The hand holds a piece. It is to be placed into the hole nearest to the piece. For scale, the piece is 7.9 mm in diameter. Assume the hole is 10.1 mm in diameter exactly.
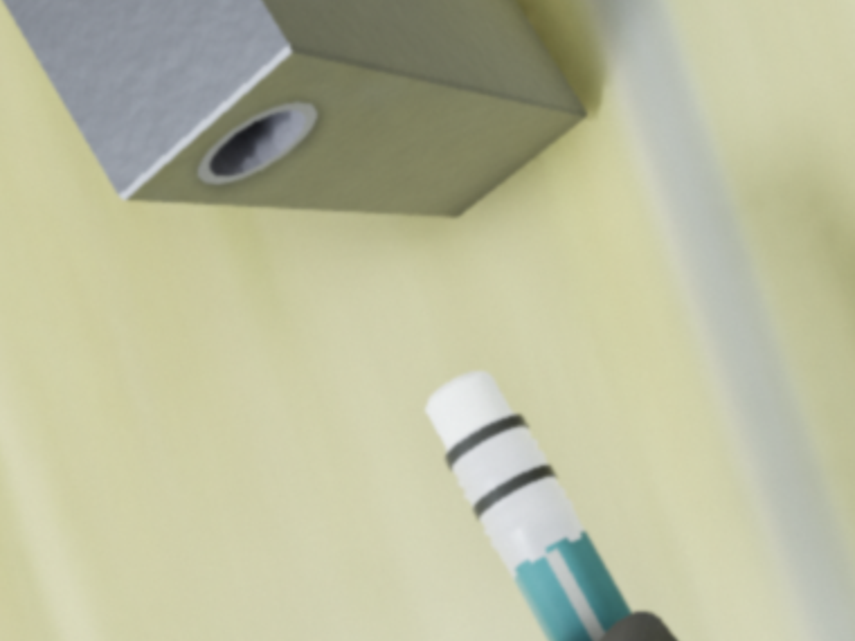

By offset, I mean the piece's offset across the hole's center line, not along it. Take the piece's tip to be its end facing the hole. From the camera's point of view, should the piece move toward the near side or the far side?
Toward the far side.
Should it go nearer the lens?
No
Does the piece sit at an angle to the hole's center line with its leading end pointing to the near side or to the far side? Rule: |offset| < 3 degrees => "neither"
far side
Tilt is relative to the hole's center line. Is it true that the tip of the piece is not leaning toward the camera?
Yes
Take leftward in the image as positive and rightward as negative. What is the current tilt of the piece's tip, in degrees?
-2.2°
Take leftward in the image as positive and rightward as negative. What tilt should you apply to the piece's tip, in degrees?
2.2°
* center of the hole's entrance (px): [258, 144]
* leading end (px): [455, 387]
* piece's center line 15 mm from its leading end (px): [537, 533]
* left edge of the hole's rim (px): [210, 172]
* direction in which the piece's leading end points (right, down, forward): [-0.48, -0.86, 0.18]
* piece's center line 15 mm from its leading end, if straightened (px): [543, 531]
